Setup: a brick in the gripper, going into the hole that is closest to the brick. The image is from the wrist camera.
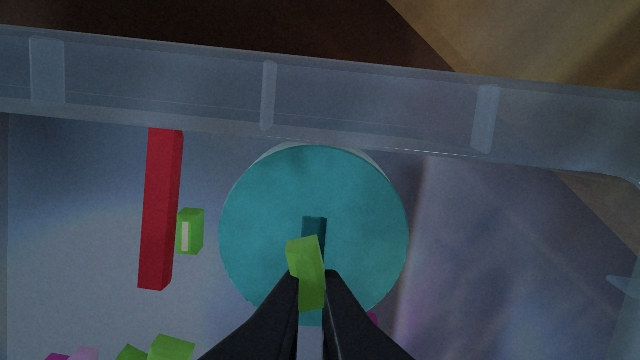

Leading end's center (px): (308, 266)
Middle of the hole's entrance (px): (313, 240)
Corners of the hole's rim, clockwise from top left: (302, 215), (327, 217), (323, 263), (299, 261)
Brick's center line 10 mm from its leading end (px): (307, 278)
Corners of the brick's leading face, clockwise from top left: (287, 240), (316, 234), (329, 292), (300, 298)
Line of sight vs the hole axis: 19 degrees
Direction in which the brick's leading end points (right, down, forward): [-0.01, -0.10, 0.99]
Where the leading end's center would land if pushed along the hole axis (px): (312, 226)
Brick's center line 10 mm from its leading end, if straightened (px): (307, 282)
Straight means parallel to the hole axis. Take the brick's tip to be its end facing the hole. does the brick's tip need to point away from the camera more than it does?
no
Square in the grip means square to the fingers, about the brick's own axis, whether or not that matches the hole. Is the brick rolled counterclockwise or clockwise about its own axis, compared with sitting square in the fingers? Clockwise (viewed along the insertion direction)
Counterclockwise
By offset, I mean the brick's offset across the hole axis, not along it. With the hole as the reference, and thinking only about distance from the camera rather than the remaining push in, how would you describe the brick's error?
Closer to the camera than the target
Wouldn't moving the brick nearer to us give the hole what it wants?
No
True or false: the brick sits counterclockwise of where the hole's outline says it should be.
True.
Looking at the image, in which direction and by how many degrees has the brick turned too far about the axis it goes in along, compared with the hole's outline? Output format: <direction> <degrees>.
counterclockwise 17
